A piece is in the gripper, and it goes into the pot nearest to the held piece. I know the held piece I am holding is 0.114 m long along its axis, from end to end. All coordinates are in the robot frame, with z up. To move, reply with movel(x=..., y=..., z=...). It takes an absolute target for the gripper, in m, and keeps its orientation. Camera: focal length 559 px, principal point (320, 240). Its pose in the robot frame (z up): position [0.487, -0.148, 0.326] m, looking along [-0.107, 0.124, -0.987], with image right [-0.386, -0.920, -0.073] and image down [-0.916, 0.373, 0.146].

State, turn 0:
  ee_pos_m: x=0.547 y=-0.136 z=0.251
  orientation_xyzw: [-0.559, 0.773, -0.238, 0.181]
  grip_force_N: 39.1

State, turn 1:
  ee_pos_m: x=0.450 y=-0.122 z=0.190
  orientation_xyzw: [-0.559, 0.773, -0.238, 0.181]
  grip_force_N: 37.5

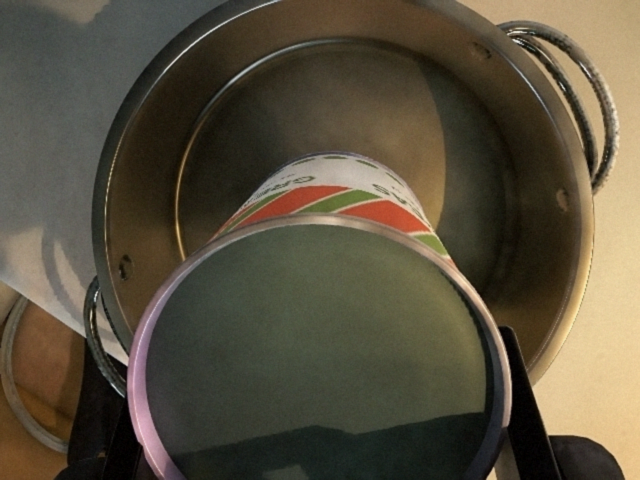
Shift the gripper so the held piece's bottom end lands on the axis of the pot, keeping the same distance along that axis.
movel(x=0.449, y=-0.122, z=0.190)
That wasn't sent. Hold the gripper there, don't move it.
movel(x=0.450, y=-0.122, z=0.190)
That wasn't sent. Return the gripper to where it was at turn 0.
movel(x=0.547, y=-0.136, z=0.251)
